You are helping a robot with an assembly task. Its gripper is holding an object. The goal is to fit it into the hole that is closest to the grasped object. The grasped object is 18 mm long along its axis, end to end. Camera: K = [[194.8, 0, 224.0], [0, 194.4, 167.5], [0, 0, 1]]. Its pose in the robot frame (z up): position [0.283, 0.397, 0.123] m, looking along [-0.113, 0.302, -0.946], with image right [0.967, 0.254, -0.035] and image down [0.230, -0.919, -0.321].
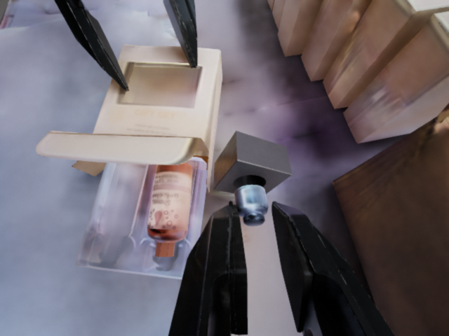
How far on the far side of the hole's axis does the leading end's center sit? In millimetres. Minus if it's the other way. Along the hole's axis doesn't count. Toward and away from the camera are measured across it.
-0.9
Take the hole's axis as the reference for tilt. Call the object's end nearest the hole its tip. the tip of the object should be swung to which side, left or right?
right
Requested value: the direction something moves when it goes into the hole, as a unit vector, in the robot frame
[-0.25, 0.93, -0.27]
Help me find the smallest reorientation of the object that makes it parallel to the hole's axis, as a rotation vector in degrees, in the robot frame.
[3, 0, -4]
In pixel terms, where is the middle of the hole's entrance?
(249, 183)
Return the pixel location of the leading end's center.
(249, 192)
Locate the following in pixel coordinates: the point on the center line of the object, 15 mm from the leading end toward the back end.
(253, 217)
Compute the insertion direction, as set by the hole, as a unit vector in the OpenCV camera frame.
[0.00, -0.83, 0.57]
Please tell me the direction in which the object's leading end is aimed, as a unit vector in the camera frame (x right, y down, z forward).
[-0.06, -0.79, 0.61]
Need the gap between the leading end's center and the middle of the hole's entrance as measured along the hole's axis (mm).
6.4 mm
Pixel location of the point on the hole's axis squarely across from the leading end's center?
(250, 193)
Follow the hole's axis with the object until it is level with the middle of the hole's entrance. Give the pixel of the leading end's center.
(248, 182)
